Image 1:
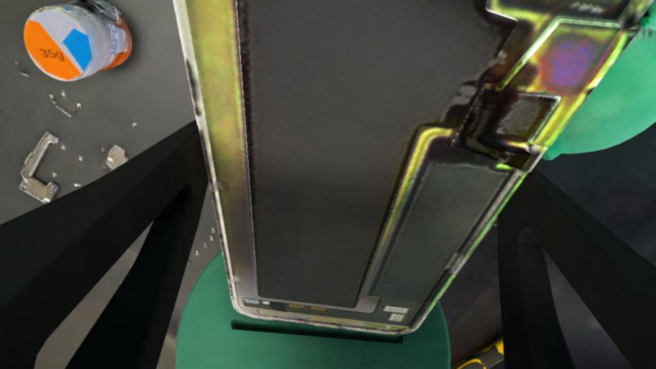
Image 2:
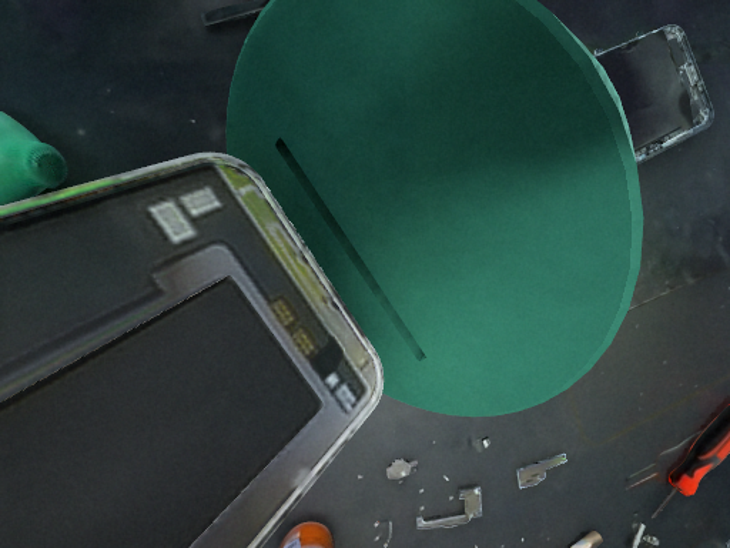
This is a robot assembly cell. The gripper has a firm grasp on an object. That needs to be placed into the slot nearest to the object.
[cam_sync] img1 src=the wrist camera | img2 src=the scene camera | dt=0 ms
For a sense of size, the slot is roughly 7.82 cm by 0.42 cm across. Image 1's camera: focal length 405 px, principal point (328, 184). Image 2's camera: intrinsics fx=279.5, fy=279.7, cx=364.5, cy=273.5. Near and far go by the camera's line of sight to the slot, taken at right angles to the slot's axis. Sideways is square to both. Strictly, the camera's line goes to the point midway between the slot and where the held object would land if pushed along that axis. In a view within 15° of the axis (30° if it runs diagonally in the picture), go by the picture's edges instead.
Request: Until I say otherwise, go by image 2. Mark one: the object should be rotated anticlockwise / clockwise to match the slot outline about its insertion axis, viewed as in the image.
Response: anticlockwise
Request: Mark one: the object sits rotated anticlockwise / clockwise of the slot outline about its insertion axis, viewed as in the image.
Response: clockwise
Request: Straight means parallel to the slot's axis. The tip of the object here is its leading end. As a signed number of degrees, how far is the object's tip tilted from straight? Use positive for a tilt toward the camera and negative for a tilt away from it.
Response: +7°
